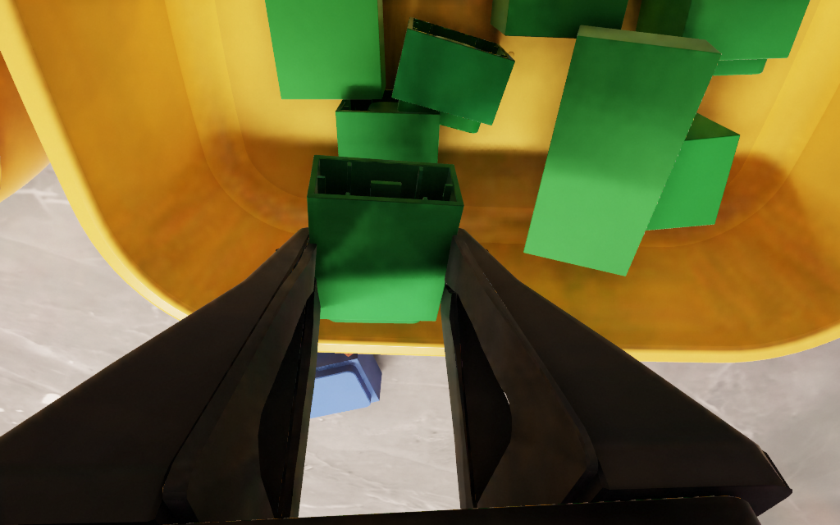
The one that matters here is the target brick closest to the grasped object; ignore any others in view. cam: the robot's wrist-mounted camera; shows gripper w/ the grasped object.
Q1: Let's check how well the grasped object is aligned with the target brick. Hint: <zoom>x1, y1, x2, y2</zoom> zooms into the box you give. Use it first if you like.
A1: <zoom>220, 30, 510, 320</zoom>
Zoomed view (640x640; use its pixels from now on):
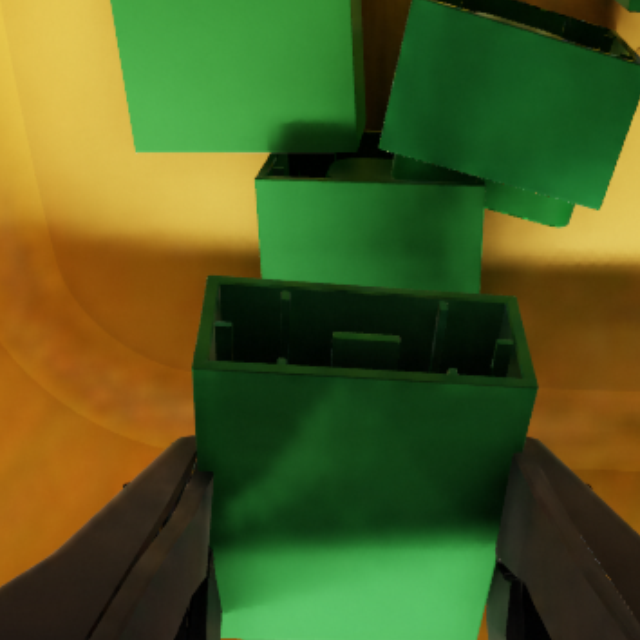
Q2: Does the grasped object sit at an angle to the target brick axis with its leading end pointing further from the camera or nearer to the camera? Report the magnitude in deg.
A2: 10 degrees nearer
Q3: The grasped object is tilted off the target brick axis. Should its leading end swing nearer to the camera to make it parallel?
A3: no
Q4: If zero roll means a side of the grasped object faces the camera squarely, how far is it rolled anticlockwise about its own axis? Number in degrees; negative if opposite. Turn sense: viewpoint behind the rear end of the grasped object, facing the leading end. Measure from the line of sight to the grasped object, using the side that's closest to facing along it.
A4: -5
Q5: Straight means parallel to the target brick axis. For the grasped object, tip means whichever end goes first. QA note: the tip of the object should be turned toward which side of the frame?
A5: Right
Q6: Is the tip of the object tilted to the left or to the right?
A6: The tip is tilted to the left.
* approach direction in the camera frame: [0.00, -0.55, 0.84]
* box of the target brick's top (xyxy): [252, 176, 487, 433]
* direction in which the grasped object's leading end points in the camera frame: [-0.08, -0.70, 0.71]
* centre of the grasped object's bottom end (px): [353, 429]
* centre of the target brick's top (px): [371, 314]
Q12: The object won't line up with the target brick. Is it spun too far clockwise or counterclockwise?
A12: It's spun 5° too far clockwise.
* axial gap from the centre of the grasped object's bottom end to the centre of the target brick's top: 36.9 mm
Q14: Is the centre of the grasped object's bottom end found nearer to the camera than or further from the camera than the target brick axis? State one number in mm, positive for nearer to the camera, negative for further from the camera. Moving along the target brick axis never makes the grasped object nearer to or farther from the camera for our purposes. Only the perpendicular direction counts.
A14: 0.7
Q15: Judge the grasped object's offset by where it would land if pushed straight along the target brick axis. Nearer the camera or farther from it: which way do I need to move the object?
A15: Farther from it.
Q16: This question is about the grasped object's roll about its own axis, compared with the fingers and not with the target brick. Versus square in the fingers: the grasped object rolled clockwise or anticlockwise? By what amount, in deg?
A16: 2 degrees clockwise
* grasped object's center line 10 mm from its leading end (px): [354, 488]
